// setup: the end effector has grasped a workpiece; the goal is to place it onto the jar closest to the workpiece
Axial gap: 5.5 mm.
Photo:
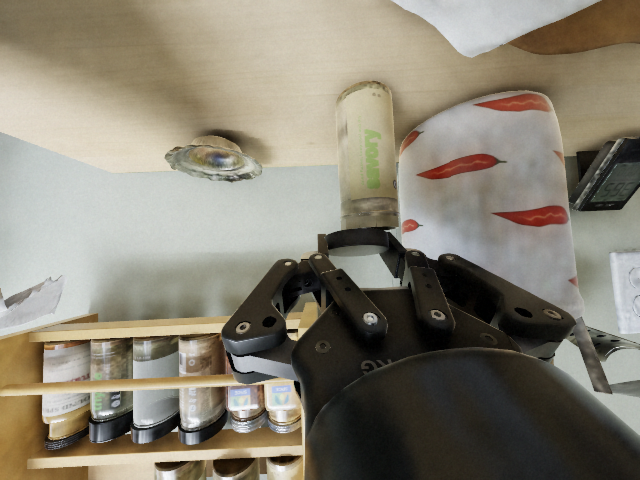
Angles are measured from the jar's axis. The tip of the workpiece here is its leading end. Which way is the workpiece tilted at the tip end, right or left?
Left

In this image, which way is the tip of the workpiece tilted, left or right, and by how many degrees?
Left, 2 degrees

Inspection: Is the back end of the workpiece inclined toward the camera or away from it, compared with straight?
The back end is inclined 11° toward the camera.

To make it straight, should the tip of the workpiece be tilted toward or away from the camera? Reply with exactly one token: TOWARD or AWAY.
TOWARD

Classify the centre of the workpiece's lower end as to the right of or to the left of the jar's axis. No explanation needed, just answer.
left
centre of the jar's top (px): (369, 229)
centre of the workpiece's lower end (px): (355, 237)
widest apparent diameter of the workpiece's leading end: 64 px
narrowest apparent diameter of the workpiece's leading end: 16 px
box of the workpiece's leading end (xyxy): [323, 227, 387, 244]
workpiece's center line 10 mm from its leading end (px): (355, 249)
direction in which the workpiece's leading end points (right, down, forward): [-0.03, -0.97, 0.24]
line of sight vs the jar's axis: 85°
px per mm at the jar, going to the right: 1.3
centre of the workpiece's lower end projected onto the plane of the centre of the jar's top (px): (354, 230)
